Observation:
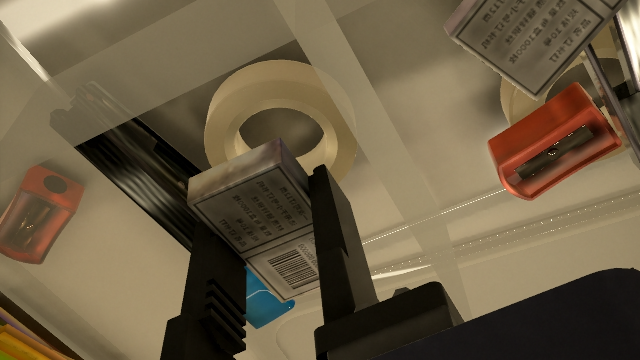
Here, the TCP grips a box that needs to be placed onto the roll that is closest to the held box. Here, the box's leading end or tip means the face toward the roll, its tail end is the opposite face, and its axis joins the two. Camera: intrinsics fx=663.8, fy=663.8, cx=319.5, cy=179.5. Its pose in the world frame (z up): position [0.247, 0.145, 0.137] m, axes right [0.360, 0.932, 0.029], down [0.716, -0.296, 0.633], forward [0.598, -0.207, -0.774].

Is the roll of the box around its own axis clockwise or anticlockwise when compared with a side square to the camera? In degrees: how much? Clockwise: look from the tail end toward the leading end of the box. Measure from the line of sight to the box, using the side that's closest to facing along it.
Anticlockwise, 27 degrees
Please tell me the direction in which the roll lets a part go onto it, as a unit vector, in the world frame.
[0.00, 0.00, -1.00]
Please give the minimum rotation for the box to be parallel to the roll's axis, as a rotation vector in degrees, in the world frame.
[2, -5, 0]
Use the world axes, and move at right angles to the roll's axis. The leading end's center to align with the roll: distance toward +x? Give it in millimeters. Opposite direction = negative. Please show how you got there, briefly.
Move to the right ≈ -0.3 mm, along [0.41, 0.91, 0.00]
Move further from the camera ≈ -10.2 mm, along [0.91, -0.41, 0.00]
x: -0.3 × 0.41 + -10.2 × 0.91 = -9.4 mm
=> -9.4
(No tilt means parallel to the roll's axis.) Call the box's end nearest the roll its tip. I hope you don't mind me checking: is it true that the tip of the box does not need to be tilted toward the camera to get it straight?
Yes
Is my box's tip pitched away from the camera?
No.
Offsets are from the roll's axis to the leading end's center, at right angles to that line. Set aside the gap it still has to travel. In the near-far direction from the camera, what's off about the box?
It's too far from the camera.
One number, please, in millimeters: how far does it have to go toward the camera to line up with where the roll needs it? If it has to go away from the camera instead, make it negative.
+10.2 mm
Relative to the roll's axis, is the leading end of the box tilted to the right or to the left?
Left
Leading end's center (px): (280, 214)
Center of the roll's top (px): (281, 147)
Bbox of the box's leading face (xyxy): [188, 135, 360, 278]
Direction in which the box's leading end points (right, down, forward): [-0.09, -0.68, 0.73]
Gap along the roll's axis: 19.0 mm
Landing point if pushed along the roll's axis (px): (281, 173)
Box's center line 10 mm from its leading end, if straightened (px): (279, 238)
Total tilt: 5 degrees
